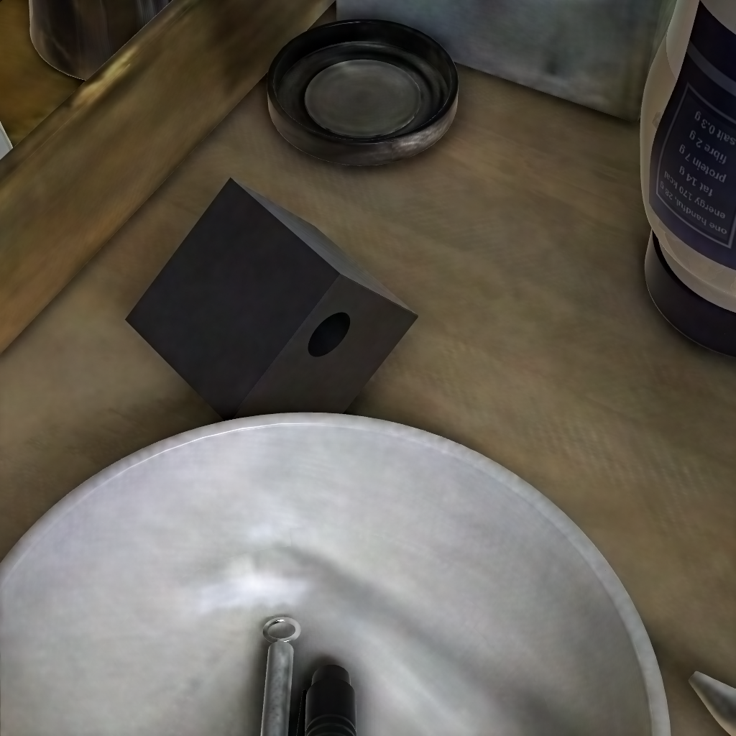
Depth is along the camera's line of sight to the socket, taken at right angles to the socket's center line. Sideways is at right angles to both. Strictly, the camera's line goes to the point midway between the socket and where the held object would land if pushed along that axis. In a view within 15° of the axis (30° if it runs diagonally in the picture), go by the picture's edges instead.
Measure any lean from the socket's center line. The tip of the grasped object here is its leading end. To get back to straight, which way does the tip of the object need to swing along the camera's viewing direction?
Away from the camera

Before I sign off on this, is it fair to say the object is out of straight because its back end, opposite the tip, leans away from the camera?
Yes

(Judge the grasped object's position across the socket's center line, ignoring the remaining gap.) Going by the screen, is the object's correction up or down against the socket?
The correction is up on the screen.

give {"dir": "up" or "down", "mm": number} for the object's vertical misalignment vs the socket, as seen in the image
{"dir": "down", "mm": 1.5}

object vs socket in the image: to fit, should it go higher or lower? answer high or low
high

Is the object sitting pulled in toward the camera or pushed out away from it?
Pushed out away from the camera, 1.9 mm.

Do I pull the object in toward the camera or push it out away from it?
Pull it in toward the camera, 1.9 mm.
